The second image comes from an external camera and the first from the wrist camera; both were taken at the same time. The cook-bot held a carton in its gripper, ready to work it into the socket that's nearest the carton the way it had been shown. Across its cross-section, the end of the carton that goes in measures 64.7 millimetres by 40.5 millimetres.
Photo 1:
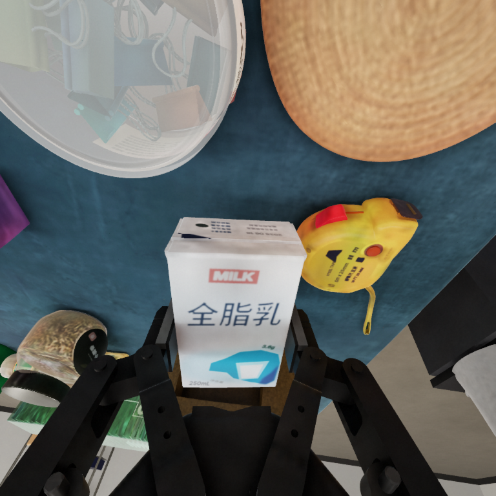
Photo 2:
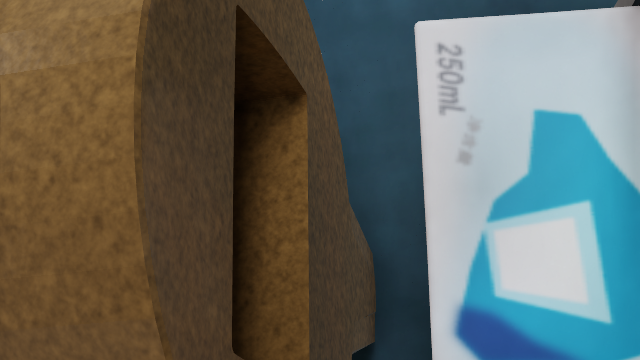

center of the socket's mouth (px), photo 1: [222, 371]
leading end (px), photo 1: [230, 361]
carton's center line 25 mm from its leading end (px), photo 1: [231, 338]
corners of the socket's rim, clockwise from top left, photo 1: [189, 340], [265, 350], [262, 408], [172, 395]
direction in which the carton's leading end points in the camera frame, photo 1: [-0.07, 0.85, 0.52]
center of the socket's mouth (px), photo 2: [274, 203]
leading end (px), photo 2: [424, 214]
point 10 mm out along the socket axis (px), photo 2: [321, 198]
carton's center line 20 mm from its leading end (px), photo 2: [531, 209]
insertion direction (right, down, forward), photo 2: [-0.96, 0.11, 0.27]
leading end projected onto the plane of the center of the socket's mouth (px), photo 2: [267, 231]
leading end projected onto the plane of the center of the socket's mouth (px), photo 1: [229, 377]
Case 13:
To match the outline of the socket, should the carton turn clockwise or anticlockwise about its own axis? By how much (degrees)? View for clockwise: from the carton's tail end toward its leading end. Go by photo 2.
7° clockwise
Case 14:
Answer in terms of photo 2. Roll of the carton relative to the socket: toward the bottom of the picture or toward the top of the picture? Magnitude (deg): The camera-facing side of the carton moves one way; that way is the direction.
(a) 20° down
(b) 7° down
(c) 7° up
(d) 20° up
b
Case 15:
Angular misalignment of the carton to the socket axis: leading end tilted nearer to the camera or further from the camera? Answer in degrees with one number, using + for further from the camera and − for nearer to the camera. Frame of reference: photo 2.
-10
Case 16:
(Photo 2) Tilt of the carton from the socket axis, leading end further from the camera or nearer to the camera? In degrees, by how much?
10° nearer
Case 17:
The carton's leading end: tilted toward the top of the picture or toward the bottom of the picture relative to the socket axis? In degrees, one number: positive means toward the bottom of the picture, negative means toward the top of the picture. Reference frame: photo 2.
-3
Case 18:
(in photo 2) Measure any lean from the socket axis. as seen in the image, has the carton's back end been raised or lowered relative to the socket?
it's been lowered.
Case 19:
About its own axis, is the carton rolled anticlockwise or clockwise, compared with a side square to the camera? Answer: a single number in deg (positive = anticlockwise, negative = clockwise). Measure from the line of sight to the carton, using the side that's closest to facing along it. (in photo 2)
-11
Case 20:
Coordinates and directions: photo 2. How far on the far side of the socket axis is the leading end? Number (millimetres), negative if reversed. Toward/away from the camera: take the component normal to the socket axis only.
-6
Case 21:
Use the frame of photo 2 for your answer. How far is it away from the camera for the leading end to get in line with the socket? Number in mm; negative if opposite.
+6
